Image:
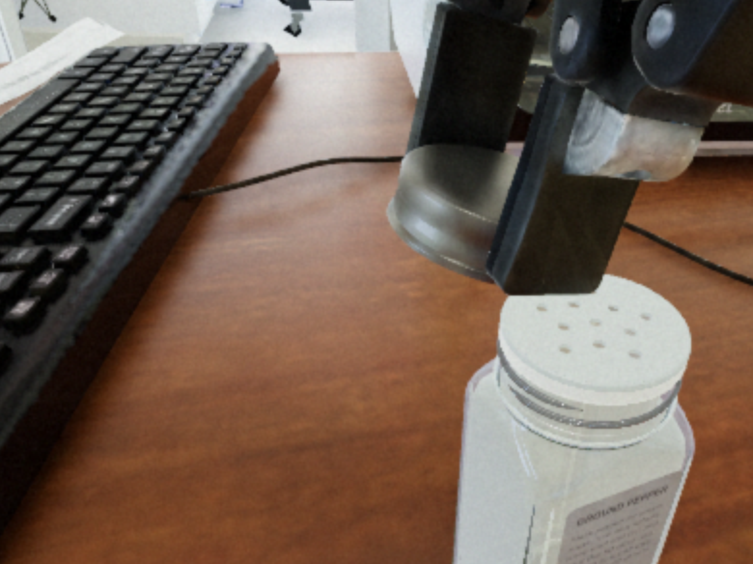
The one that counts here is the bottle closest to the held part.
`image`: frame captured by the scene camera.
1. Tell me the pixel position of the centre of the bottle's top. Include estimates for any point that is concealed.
[596, 322]
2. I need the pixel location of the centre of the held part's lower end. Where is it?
[492, 236]
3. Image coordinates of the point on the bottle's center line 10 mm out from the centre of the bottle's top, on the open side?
[604, 282]
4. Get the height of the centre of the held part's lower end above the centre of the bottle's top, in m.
0.0107 m
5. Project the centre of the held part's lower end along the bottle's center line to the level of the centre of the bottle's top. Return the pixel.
[488, 278]
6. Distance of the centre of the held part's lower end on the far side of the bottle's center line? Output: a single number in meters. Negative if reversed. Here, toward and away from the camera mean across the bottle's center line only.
0.0109
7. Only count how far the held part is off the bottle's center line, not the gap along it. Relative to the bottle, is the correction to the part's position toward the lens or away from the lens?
Toward the lens
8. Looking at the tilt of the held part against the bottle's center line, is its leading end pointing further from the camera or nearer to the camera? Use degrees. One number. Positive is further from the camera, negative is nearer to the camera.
-7
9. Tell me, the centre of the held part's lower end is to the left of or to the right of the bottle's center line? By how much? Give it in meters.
left, 0.0239 m
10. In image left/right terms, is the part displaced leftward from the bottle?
Yes
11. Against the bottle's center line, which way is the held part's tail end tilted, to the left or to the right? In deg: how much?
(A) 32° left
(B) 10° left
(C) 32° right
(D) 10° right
D
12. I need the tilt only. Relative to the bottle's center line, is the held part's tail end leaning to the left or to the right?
right
